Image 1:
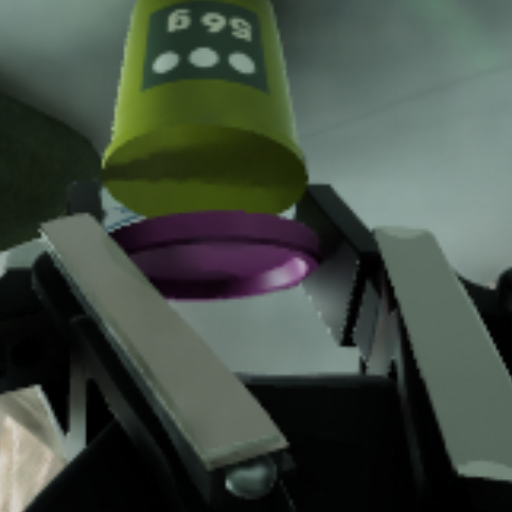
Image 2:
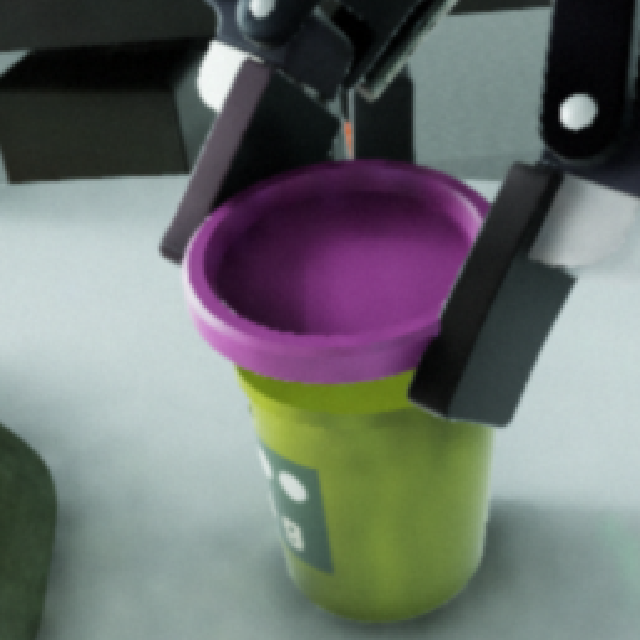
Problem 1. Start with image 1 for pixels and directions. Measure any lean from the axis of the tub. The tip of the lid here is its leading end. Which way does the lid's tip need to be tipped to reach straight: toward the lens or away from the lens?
Away from the lens, by 8°.
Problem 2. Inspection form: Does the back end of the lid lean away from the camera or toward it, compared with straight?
The back end leans 8° away from the camera.
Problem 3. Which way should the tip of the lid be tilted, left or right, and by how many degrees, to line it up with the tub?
Right, 5 degrees
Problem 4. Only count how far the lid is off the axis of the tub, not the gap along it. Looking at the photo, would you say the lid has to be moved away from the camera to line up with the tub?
No
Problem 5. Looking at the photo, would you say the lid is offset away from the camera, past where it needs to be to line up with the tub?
Yes
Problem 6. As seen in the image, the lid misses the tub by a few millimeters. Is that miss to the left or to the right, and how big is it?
To the right, 0.9 mm
